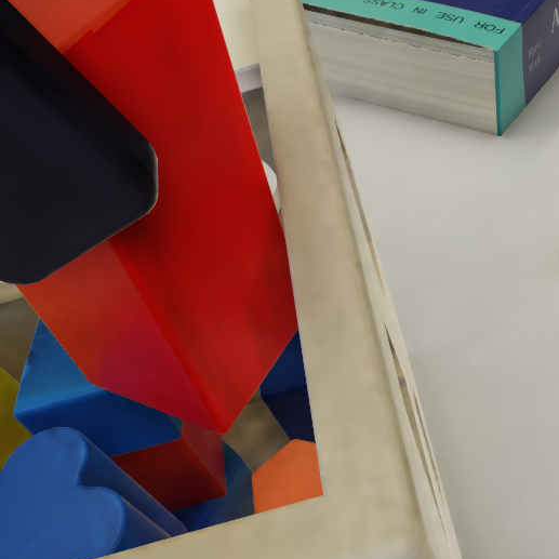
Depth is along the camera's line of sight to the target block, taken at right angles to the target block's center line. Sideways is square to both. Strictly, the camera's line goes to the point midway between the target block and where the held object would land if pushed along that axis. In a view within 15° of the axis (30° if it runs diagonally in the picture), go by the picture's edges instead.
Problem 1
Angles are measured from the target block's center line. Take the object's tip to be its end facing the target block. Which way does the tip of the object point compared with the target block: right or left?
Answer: Left
